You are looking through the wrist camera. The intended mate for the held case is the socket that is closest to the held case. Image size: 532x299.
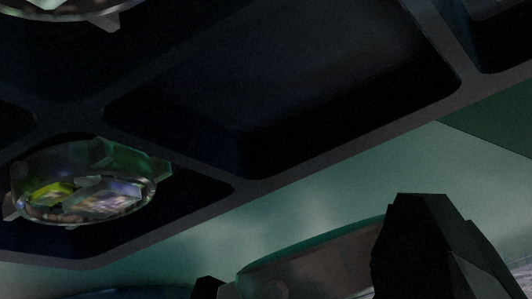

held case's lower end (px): (318, 239)
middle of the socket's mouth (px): (296, 100)
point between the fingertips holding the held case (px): (337, 254)
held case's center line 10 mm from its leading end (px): (335, 287)
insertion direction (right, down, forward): [-0.23, -0.90, 0.38]
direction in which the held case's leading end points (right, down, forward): [-0.34, -0.94, 0.06]
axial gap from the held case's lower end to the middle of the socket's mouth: 32.2 mm
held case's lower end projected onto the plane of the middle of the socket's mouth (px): (281, 101)
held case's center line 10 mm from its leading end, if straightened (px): (331, 288)

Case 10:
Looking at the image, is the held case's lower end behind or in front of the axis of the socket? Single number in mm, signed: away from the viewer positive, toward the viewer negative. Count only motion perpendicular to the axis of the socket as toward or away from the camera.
-1.5

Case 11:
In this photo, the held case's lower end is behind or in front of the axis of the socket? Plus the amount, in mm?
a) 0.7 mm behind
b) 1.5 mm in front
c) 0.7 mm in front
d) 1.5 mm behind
b

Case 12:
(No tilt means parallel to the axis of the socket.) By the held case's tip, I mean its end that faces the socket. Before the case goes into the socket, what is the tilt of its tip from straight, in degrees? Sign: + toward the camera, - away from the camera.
+19.0°

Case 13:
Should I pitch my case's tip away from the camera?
Yes.

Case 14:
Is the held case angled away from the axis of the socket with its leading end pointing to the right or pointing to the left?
left

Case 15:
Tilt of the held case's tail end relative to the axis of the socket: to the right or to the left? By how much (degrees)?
5.0° right
